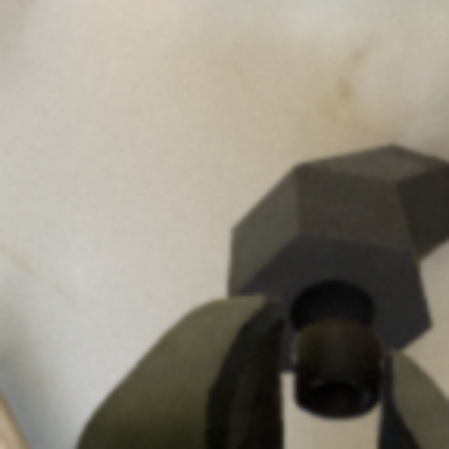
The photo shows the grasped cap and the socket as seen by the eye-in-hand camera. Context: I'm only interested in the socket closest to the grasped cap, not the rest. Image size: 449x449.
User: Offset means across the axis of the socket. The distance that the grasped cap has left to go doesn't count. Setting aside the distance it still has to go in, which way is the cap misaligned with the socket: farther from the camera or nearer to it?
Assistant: Nearer
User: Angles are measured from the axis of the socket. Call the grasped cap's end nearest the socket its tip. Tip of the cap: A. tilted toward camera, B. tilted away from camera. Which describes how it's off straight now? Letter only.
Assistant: A
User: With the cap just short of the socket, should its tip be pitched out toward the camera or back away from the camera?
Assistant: Back away from the camera
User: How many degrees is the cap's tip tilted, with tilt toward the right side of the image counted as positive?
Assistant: 5°
